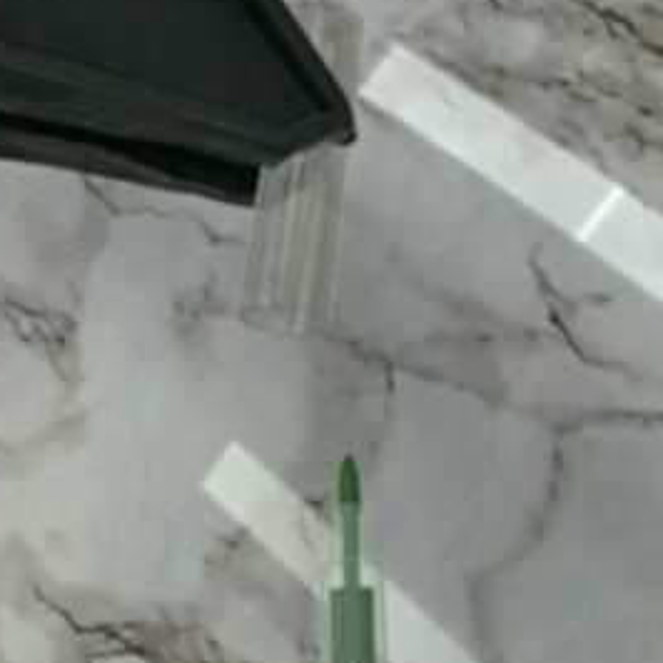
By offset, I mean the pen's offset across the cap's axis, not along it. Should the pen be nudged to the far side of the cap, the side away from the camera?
No
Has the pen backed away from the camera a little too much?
Yes
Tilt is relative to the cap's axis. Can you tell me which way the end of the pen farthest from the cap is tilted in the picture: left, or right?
Right
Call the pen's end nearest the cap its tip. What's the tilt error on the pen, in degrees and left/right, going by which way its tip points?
8° left
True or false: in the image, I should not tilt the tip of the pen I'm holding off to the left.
True
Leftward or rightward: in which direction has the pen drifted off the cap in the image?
Rightward
